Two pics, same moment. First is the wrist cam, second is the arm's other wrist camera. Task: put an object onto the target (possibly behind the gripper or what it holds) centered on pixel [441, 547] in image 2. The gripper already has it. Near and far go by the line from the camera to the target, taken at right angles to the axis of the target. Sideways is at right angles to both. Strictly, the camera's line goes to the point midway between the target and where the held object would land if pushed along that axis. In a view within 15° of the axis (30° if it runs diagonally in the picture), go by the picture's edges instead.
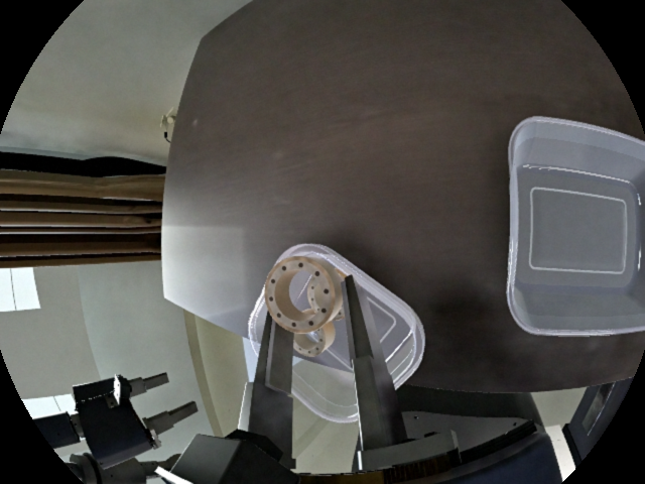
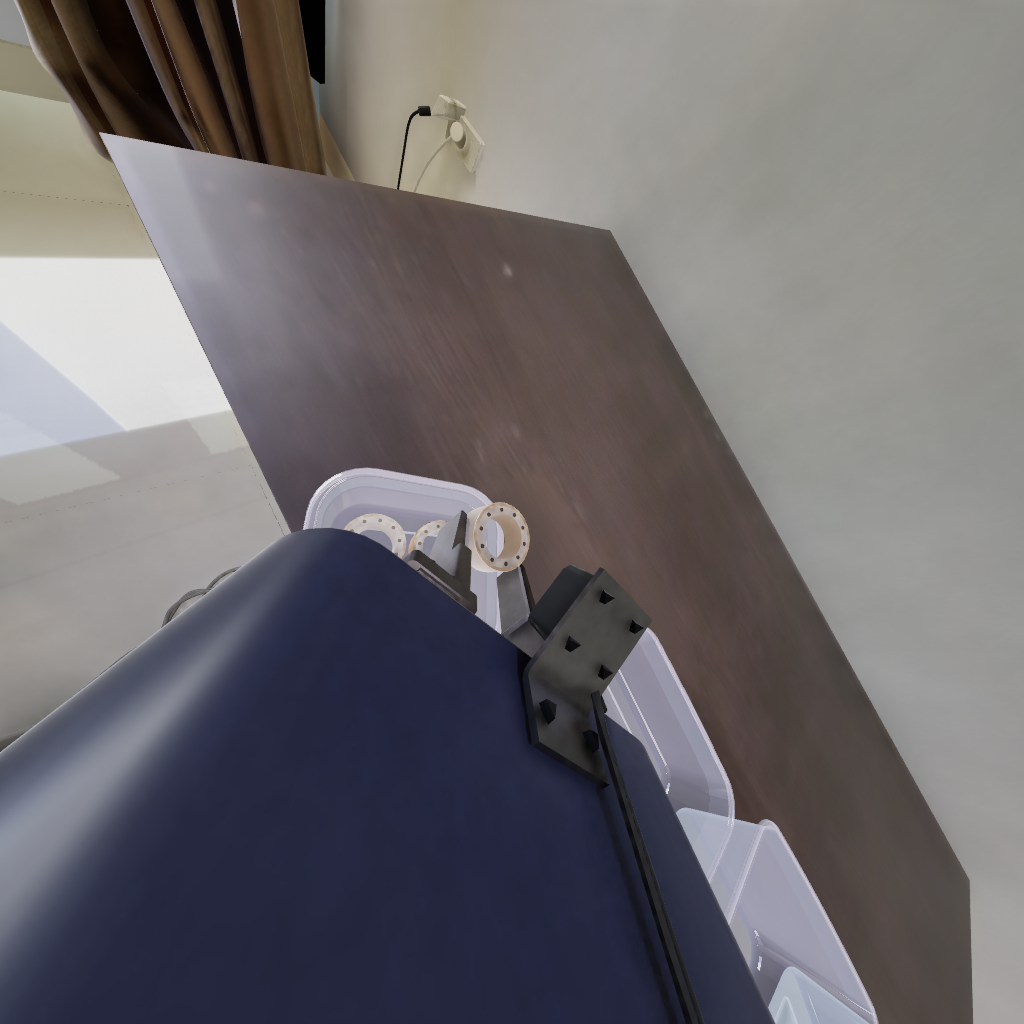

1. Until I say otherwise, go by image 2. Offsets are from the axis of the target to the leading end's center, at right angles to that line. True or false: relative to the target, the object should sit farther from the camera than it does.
False

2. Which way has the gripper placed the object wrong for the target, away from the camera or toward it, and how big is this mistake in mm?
Away from the camera, 13.1 mm.

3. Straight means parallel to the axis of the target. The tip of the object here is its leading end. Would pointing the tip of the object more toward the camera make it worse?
Yes

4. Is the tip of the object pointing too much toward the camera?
Yes

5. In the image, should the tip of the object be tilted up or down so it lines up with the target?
down

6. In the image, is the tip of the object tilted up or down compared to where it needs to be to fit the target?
up

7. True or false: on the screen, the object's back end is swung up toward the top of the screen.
False

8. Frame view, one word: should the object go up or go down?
up
